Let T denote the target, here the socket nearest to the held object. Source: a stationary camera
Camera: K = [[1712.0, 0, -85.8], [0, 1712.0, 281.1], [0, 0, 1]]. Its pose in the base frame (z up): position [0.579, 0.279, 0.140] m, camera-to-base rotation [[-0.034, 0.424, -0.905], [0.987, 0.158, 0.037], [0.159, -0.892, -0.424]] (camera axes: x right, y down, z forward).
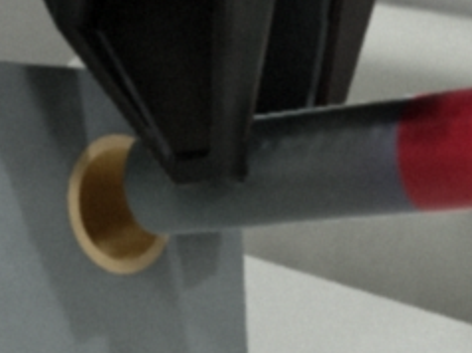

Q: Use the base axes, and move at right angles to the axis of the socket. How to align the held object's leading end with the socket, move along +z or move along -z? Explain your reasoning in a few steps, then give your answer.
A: Move down in the image ≈ 1.6 mm, along [0.39, 0.29, -0.88]
Move farther from the camera ≈ 0.0 mm, along [-0.60, 0.80, 0.00]
z: 1.6 × -0.88 + 0.0 × 0.0 = -1.4 mm
Answer: -z
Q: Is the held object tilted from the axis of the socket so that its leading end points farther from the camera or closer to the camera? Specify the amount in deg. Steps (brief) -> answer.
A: Leading end at (149, 183)
30 mm back along its center line: (436, 152)
If it were straight, that would be at (395, 149)
The difference has a component of 46.6 px farther from the camera
At about 7.67 px/mm, that's 46.6 / 7.67 = 6.1 mm
Its rear end leans asin(6.1 / 30) = 12° that way, so its leading end points closer to the camera
Answer: Closer, 12°
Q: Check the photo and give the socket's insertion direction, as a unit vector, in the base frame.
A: [-0.70, -0.52, -0.48]
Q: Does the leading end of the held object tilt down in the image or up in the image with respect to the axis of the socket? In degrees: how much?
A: Up, 1°
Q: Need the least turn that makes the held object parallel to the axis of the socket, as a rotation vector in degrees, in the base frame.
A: [5, 2, -10]
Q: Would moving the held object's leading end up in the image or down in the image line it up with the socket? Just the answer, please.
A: Down
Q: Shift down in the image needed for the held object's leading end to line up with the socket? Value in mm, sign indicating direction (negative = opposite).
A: +1.6
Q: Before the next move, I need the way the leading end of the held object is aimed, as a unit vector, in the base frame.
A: [-0.58, -0.68, -0.45]
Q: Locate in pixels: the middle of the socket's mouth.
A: (121, 203)
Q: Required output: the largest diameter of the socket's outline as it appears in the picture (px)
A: 114 px
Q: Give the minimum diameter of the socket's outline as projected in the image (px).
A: 85 px
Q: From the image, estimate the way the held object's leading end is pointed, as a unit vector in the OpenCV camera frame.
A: [-0.73, 0.05, 0.69]
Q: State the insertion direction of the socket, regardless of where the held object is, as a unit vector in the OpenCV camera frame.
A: [-0.57, 0.05, 0.82]
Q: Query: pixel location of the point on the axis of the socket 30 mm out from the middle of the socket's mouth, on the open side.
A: (357, 174)
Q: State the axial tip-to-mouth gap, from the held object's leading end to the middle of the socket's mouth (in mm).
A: 4.3 mm
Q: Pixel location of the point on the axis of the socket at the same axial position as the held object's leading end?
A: (151, 200)
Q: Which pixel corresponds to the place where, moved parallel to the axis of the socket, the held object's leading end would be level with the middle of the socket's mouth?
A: (120, 187)
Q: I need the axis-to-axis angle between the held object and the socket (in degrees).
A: 12°
